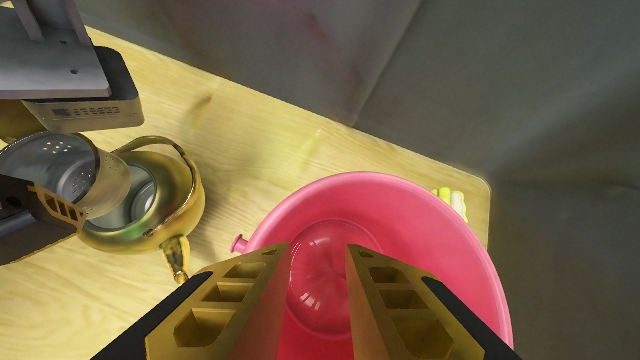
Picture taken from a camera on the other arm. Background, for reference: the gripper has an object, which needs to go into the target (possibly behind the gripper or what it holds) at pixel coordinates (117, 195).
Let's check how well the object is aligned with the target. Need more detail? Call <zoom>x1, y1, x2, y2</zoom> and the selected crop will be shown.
<zoom>10, 60, 220, 270</zoom>
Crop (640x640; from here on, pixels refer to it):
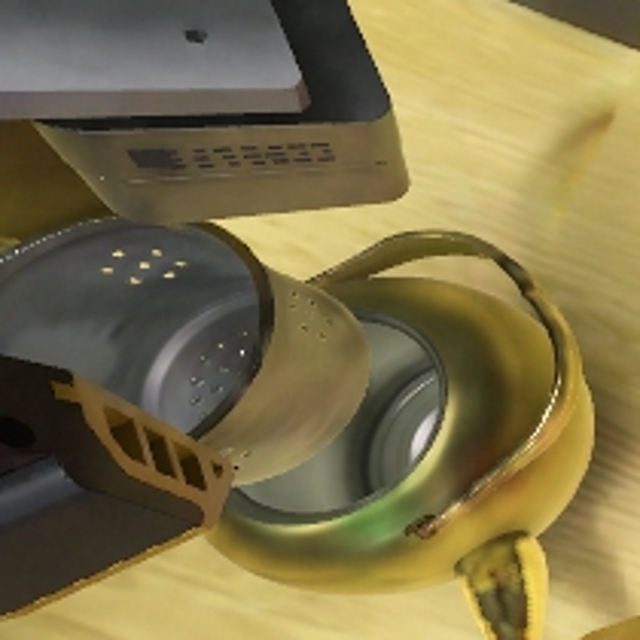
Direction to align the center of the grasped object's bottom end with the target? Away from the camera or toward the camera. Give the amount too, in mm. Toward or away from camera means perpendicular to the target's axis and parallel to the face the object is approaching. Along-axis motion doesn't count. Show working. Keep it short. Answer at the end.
Leading end at (263, 383), target at (327, 412)
Gap along the axis ≈ 31.1 mm
Pushed straight in, it lands at (345, 404)
Its miss has a component of 12.7 px toward the camera
Scale that way ≈ 2.87 px/mm
Offset = 12.7 / 2.87 = 4.4 mm
=> away, 4.4 mm
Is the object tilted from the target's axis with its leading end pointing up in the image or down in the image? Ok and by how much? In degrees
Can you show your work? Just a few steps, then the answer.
Leading end at (263, 383)
30 mm back along its center line: (156, 356)
If it were straight, that would be at (156, 356)
The difference has a component of 0.0 px down in the image
At about 4.12 px/mm, that's 0.0 / 4.12 = 0.0 mm
Its tail end leans asin(0.0 / 30) = 0° that way
=> 0 deg
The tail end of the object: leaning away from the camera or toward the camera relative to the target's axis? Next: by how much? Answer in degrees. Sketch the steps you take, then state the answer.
If it were straight, the object would be seen about 43° from end-on
It's seen about 43° from end-on
Its tail end leans 43 - 43 = 0°
=> 0 deg
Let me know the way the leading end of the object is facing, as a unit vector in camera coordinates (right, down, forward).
[-0.12, 0.27, 0.96]
